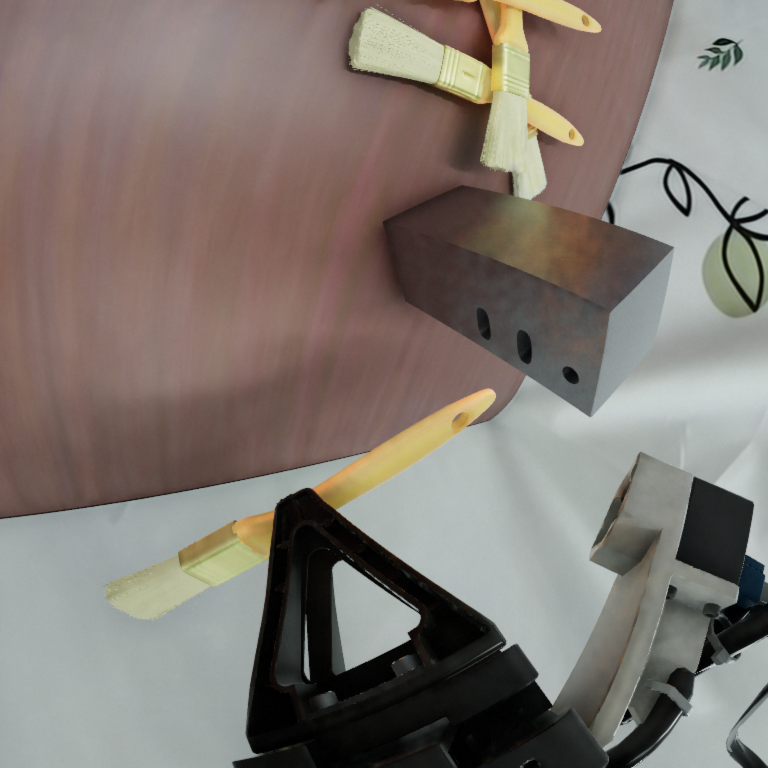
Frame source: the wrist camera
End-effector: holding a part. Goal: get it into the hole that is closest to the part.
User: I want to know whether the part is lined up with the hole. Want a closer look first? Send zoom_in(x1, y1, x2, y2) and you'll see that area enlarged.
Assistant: zoom_in(300, 250, 570, 520)
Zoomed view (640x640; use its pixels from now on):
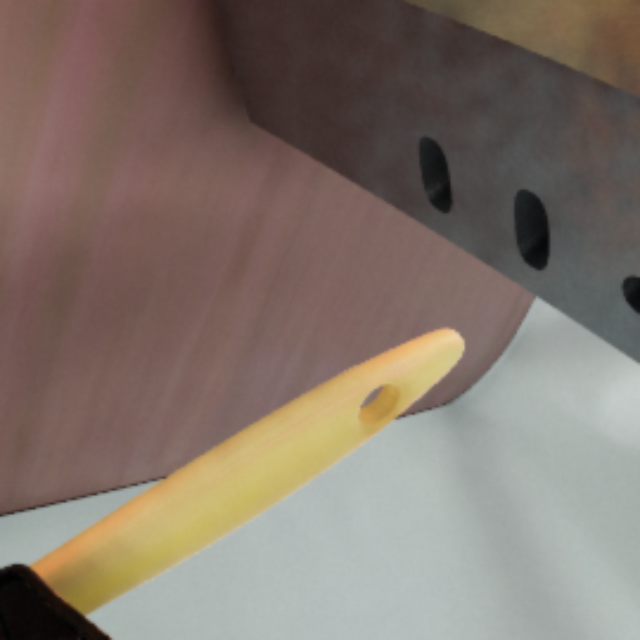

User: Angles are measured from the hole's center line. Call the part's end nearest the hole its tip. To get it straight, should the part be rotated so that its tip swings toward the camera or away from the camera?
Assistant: Away from the camera

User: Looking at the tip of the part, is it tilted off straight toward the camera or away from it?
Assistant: Toward

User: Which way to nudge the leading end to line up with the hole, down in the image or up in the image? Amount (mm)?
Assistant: Up, 6.1 mm

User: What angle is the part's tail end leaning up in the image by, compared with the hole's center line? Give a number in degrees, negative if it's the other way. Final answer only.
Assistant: +5

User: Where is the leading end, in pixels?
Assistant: [460, 338]

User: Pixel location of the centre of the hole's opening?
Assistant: [531, 230]

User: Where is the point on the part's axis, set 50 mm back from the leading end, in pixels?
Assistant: [187, 513]

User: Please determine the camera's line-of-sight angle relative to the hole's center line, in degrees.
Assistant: 56 degrees

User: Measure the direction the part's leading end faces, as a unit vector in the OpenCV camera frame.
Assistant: [0.85, -0.51, 0.14]

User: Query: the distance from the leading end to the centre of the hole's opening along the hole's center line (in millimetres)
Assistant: 22.8 mm

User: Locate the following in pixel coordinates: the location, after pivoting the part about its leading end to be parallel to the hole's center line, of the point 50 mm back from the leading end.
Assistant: [206, 536]

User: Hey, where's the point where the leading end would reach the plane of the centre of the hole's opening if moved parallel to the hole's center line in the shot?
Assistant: [553, 260]
